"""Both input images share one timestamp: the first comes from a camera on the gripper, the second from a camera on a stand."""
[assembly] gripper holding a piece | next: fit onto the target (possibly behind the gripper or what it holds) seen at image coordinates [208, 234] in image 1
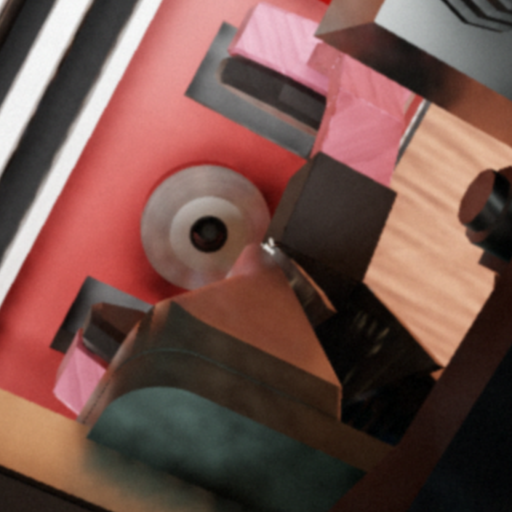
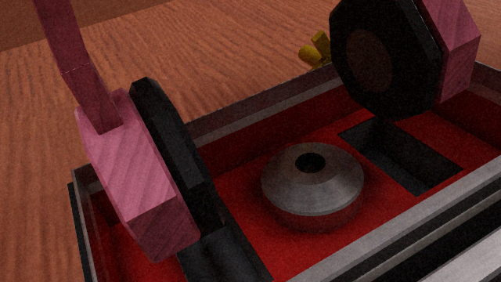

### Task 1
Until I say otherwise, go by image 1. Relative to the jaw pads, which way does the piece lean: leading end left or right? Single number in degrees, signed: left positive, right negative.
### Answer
0
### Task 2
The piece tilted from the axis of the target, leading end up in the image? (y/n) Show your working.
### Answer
Leading end at (222, 220)
30 mm back along its center line: (236, 236)
If it were straight, that would be at (235, 246)
The difference has a component of 9.1 px up in the image
At about 3.93 px/mm, that's 9.1 / 3.93 = 2.3 mm
Its tail end leans asin(2.3 / 30) = 4° that way, so its leading end points down in the image
Answer: No
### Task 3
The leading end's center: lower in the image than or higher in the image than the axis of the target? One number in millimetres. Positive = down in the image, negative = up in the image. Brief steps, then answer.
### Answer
Leading end at (222, 220), target at (208, 234)
Gap along the axis ≈ 8.1 mm
Pushed straight on, it lands at (219, 214)
Its miss has a component of 19.9 px up in the image
Scale that way ≈ 3.41 px/mm
Offset = 19.9 / 3.41 = 5.8 mm
Answer: -5.8
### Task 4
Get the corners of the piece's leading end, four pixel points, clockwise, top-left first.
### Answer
(280, 29), (346, 66), (166, 407), (96, 376)
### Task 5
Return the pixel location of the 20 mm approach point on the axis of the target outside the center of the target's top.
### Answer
(215, 251)
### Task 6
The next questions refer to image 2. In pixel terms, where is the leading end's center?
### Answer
(292, 153)
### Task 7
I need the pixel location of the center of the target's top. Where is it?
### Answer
(310, 162)
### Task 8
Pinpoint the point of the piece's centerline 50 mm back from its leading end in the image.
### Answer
(270, 17)
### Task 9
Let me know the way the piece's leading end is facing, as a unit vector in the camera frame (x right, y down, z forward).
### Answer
[0.19, 0.72, 0.67]
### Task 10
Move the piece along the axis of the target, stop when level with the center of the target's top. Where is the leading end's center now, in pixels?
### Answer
(294, 170)
